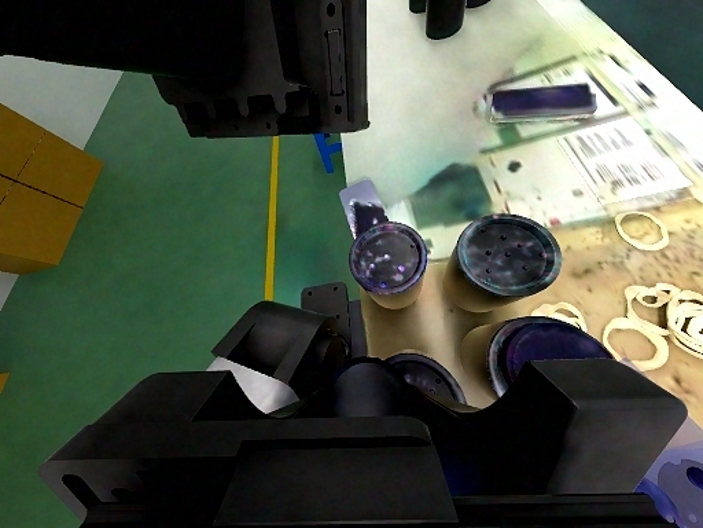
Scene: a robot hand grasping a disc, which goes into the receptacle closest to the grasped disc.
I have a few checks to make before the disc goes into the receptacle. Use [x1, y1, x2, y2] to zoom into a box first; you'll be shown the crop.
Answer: [280, 278, 530, 528]
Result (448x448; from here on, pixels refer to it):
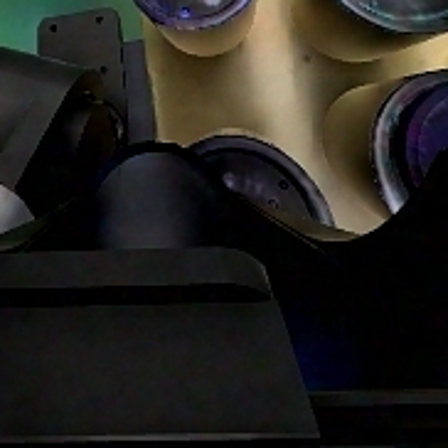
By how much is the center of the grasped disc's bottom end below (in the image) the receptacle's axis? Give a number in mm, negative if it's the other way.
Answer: -5
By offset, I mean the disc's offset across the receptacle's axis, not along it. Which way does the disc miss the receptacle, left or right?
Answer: left
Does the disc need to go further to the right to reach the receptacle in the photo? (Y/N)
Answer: Y
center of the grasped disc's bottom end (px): (157, 220)
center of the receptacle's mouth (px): (239, 233)
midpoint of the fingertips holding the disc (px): (152, 204)
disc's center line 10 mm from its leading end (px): (158, 226)
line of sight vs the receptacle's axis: 14.0°
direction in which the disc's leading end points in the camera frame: [0.04, 0.37, 0.93]
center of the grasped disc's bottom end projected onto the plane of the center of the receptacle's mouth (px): (161, 214)
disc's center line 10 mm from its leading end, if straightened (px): (152, 227)
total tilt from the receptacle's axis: 13.0°
